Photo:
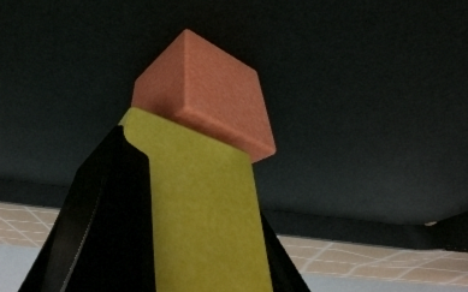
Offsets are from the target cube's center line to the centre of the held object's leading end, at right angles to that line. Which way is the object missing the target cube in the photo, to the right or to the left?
It's missing it to the left.
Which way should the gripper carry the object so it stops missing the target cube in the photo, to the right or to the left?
It should carry it to the right.
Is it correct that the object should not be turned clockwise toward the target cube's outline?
No
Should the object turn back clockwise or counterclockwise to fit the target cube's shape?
clockwise
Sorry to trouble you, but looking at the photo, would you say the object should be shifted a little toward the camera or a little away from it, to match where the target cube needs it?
away
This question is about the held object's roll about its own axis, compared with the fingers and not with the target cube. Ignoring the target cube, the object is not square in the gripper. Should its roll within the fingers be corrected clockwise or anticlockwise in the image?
Clockwise
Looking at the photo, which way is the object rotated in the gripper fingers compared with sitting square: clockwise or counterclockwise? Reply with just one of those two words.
counterclockwise
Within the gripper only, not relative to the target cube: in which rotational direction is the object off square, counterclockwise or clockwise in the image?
Counterclockwise
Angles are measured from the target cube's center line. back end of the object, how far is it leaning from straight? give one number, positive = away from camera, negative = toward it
-3°
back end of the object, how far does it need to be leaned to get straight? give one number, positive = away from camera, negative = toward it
+3°
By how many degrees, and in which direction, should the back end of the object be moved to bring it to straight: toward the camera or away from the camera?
3°, away from the camera
